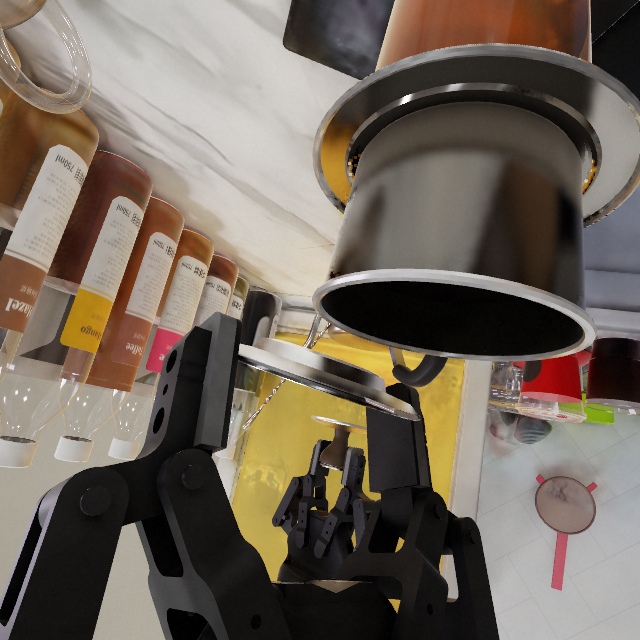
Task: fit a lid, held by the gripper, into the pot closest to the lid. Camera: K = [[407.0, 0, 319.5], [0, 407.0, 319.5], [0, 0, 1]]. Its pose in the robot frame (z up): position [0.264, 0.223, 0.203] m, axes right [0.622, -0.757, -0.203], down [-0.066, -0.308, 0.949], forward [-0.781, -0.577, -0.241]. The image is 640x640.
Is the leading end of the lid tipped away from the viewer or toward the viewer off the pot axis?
toward
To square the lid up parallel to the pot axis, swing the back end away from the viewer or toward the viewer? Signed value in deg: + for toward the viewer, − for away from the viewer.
6
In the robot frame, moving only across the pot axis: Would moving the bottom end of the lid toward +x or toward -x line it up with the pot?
+x
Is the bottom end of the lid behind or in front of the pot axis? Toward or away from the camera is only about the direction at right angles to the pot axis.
behind
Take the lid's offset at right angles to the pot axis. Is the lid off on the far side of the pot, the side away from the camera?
Yes
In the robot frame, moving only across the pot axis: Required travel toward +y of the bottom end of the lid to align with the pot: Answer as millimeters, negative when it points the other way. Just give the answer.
-8.6
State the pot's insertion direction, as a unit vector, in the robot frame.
[0.00, 0.00, -1.00]
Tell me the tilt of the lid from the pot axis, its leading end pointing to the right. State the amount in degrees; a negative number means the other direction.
8
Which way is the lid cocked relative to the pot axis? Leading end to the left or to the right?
right
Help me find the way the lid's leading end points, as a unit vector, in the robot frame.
[0.18, -0.02, -0.98]
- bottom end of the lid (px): (323, 355)
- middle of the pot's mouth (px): (439, 329)
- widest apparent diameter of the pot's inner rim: 267 px
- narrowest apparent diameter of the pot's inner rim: 70 px
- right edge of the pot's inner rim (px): (569, 352)
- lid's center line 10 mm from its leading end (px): (314, 383)
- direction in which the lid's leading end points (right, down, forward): [0.33, -0.94, 0.11]
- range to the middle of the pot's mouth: 12.2 cm
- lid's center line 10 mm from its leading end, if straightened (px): (317, 384)
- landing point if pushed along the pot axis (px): (329, 327)
